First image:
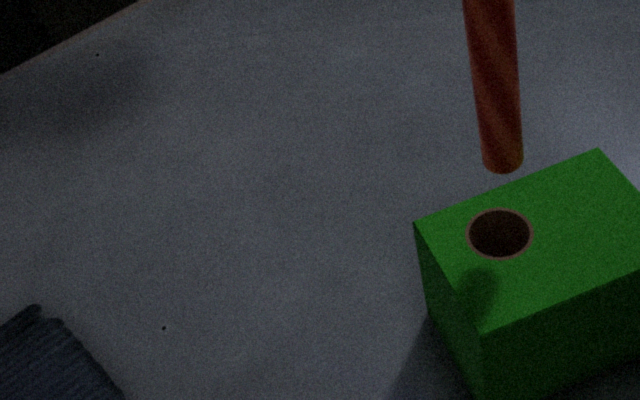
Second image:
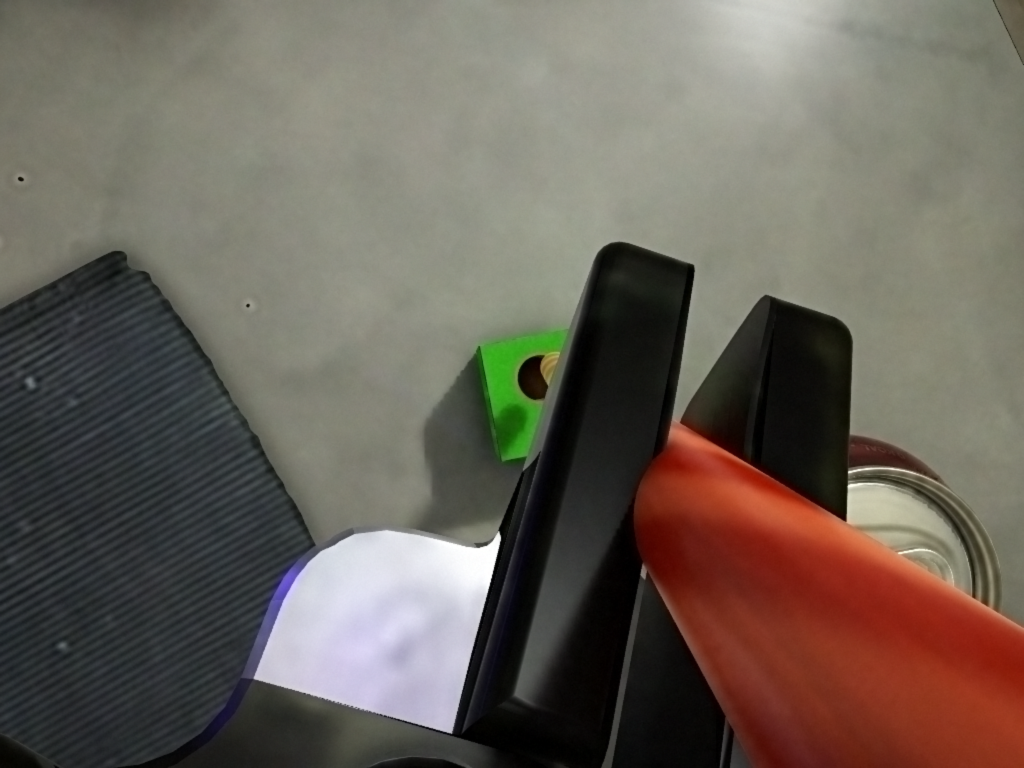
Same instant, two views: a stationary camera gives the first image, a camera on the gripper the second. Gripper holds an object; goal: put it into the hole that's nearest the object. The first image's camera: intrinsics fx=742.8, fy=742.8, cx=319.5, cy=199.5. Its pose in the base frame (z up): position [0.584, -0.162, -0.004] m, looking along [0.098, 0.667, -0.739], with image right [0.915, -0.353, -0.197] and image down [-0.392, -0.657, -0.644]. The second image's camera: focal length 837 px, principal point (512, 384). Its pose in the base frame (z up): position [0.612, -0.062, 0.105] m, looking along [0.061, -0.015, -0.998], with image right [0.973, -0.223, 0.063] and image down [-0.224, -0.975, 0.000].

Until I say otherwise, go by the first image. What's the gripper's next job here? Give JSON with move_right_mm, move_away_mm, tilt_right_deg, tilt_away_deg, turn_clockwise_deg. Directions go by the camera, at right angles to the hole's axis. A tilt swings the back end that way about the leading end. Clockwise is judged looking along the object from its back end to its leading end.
{"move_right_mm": -1.3, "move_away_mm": -3.3, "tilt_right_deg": 3, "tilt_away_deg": 5, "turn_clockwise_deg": 0}
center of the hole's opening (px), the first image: (499, 233)
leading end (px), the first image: (503, 159)
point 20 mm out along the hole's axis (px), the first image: (497, 175)
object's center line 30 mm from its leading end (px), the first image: (493, 57)
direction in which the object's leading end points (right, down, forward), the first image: [0.25, 0.57, 0.78]
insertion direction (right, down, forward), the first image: [0.20, 0.64, 0.74]
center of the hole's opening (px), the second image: (540, 377)
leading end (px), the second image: (555, 367)
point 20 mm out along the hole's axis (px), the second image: (547, 377)
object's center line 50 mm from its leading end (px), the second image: (567, 378)
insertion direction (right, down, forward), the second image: [-0.06, 0.00, 1.00]
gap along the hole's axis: 21 mm
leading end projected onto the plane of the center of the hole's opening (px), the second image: (547, 368)
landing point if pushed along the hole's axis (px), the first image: (504, 222)
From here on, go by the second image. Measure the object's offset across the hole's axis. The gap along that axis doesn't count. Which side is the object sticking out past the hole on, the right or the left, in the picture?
right
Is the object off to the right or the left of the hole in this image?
The right
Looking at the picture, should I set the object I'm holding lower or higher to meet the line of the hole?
lower
